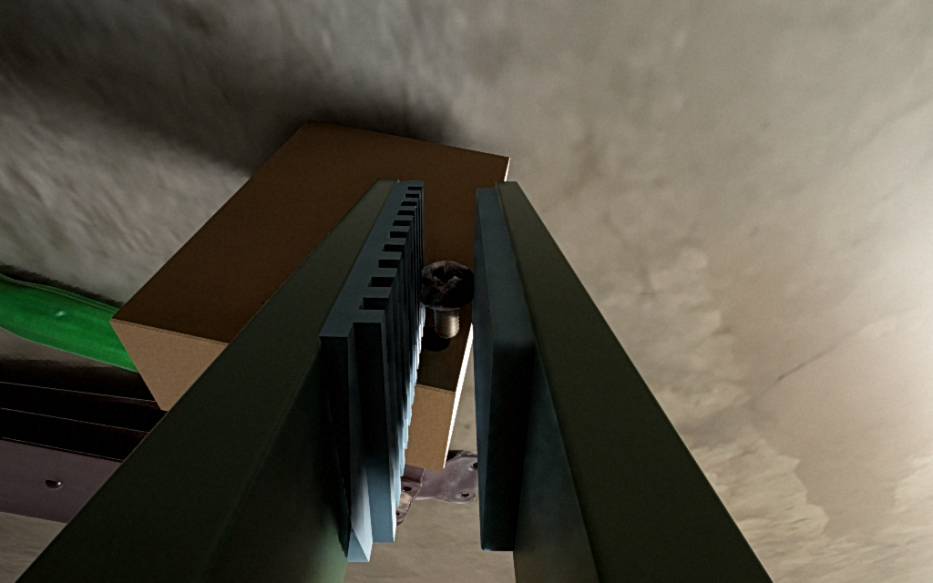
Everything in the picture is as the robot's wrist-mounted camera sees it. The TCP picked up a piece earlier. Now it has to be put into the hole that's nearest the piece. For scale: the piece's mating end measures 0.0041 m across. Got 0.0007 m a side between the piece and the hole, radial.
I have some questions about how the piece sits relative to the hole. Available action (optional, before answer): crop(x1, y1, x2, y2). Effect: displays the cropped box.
crop(380, 250, 530, 400)
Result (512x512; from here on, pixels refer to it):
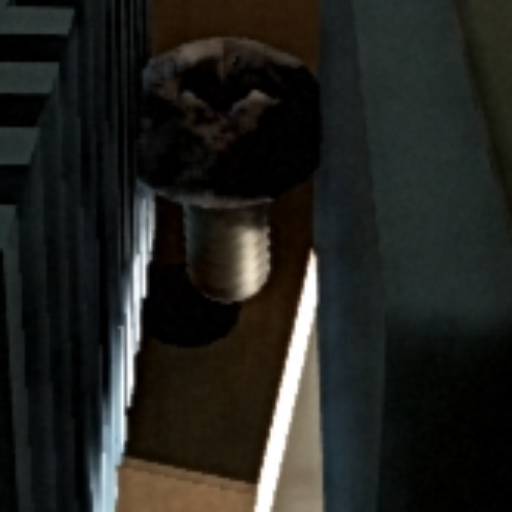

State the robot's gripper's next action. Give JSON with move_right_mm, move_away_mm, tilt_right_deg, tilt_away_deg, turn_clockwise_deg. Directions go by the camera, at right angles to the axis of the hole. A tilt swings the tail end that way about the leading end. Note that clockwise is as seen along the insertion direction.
{"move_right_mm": -2.0, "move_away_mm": -0.8, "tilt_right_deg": 6, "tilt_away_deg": 2, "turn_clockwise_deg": 0}

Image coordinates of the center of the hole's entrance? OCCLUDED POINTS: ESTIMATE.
(186, 304)

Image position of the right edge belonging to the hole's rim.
(241, 310)

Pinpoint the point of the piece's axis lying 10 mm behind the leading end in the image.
(223, 136)

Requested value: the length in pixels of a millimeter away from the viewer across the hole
14.8

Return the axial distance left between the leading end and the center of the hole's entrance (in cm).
0.18 cm

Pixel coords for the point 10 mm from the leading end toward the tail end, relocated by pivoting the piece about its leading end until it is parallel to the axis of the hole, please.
(246, 134)

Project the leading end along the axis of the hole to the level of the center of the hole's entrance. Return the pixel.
(225, 296)
